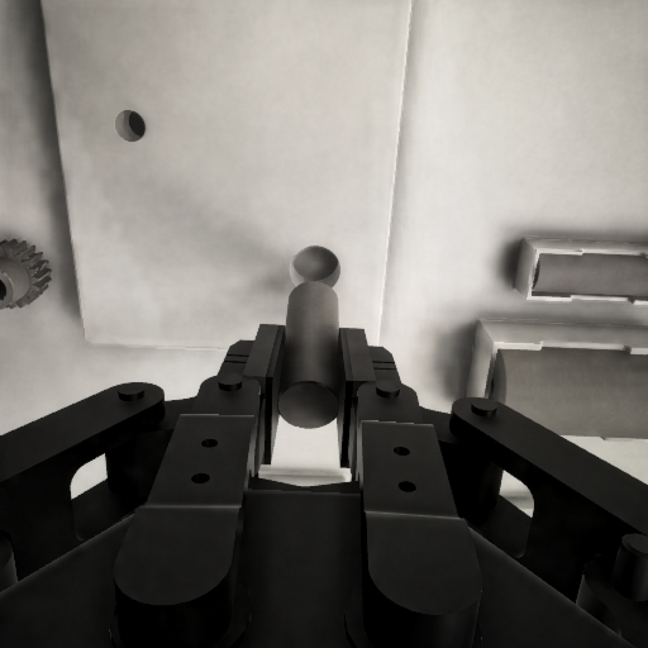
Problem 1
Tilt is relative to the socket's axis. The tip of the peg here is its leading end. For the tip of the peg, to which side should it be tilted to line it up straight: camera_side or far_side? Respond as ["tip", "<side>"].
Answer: ["tip", "far_side"]
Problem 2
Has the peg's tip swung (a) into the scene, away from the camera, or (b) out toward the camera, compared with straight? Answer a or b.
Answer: b
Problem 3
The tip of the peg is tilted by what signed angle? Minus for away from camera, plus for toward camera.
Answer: +10.6°
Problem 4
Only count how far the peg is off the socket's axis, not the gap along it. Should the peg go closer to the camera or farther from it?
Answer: Closer
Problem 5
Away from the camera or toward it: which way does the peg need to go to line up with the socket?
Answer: toward
